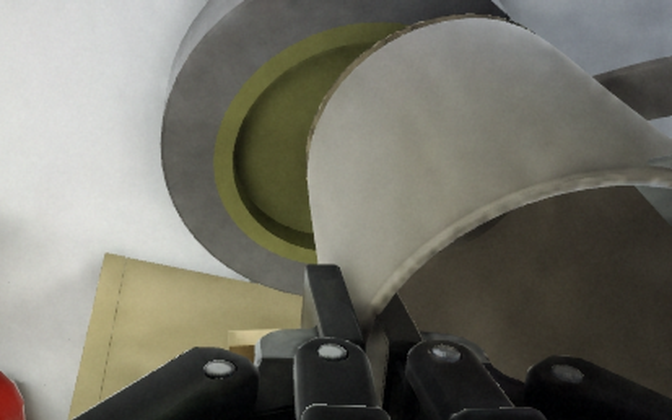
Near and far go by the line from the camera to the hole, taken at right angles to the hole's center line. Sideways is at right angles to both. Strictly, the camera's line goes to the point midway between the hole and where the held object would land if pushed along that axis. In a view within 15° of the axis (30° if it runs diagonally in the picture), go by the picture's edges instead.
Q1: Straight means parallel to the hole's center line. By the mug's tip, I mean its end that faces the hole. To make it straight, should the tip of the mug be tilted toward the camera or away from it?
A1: The tip should be tilted 4.4° toward the camera.
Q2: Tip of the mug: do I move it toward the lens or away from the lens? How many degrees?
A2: Toward the lens, 4.4°
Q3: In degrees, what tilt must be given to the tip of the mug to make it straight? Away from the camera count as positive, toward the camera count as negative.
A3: -4.4°
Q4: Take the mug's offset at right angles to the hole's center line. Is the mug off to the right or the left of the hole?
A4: It's off to the right.
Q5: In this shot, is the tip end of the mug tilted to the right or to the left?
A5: It's tilted to the left.
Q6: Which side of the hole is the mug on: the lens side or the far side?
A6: the lens side
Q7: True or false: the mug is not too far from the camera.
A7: True
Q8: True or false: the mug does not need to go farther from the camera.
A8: False
